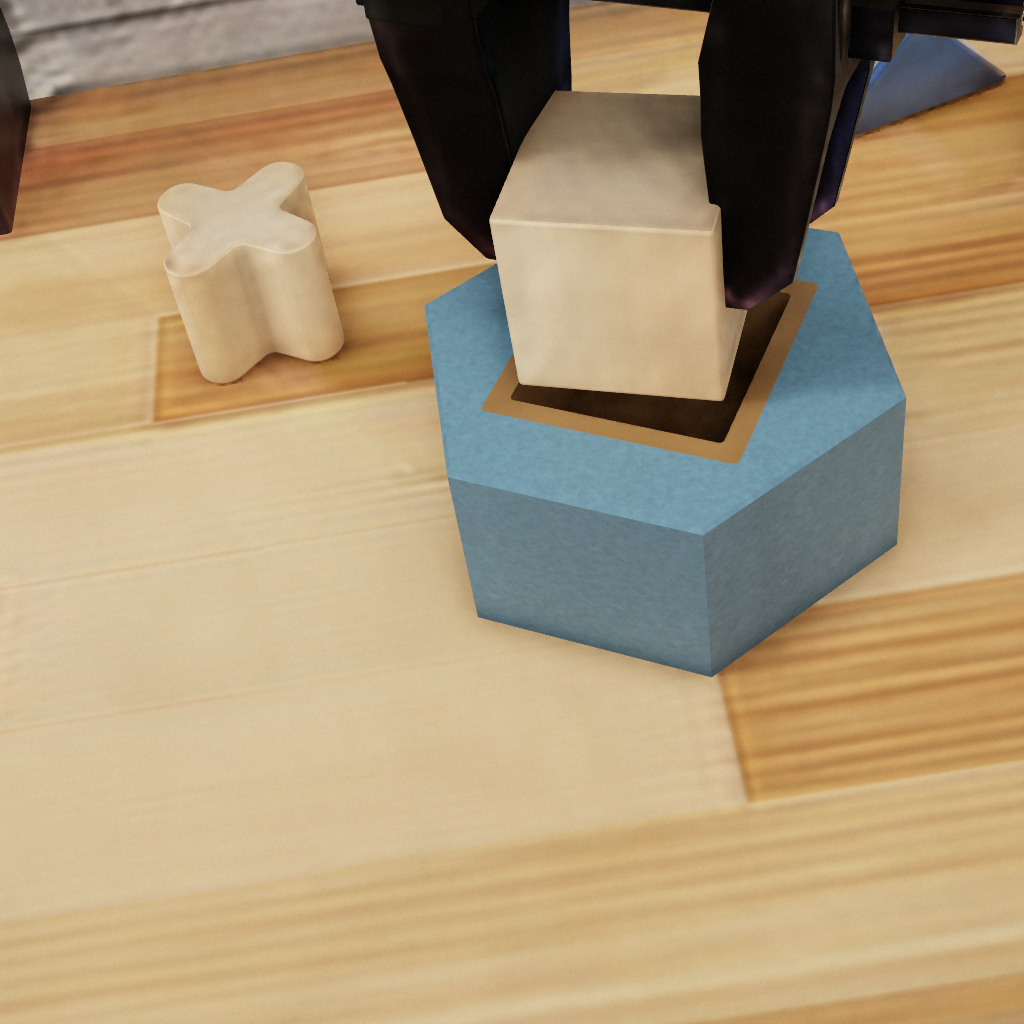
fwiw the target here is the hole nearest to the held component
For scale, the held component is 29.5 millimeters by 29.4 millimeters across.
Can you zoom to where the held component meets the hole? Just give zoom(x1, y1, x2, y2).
zoom(420, 30, 960, 570)
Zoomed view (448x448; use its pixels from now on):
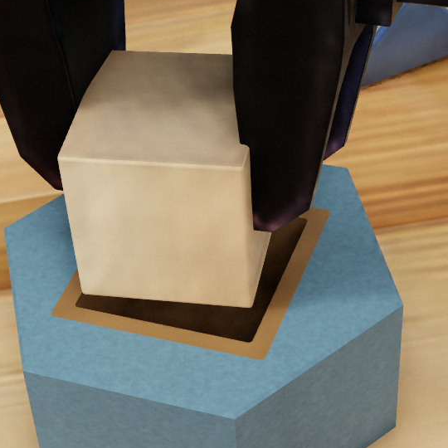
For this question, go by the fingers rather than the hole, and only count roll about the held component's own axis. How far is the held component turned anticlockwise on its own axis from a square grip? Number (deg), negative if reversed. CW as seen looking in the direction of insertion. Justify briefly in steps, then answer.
Across its bottom, its midline runs from (102, 238) to (267, 250)
Square in the fingers, that would run from (106, 231) to (264, 259)
So it's rolled about 8° anticlockwise
Final answer: 8
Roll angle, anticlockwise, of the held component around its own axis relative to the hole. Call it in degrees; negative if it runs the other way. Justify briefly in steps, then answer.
Across its bottom, its midline runs from (102, 238) to (267, 250)
Matched to the hole, that would run from (106, 231) to (264, 258)
So it's rolled about 8° anticlockwise
Final answer: 8
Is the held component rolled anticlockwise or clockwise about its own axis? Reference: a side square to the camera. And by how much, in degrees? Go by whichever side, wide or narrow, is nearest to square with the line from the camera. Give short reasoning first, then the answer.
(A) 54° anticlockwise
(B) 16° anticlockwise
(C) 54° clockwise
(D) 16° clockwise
Across its bottom, its midline runs from (102, 238) to (267, 250)
Square to the camera, that would run from (100, 254) to (268, 234)
So it's rolled about 16° clockwise
Final answer: D
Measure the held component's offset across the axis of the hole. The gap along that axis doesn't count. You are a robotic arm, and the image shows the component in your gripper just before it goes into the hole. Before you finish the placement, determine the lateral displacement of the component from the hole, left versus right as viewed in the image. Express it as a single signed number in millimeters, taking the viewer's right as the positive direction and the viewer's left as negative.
-1.3 mm
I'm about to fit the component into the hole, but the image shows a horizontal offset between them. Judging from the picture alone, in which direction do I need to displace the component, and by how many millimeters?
Right, 1.3 mm.
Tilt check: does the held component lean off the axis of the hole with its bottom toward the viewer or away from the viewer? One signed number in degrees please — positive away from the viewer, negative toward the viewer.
0
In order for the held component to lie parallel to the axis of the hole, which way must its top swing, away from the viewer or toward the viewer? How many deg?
0°
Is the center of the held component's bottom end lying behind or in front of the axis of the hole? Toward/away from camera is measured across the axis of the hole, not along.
Behind
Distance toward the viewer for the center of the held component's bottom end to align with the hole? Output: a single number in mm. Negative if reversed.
4.2
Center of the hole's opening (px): (193, 262)
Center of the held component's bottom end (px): (183, 244)
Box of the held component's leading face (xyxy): [81, 185, 282, 310]
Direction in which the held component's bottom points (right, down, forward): [0.14, 0.67, 0.73]
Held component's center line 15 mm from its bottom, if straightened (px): (177, 177)
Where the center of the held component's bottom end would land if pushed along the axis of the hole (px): (184, 246)
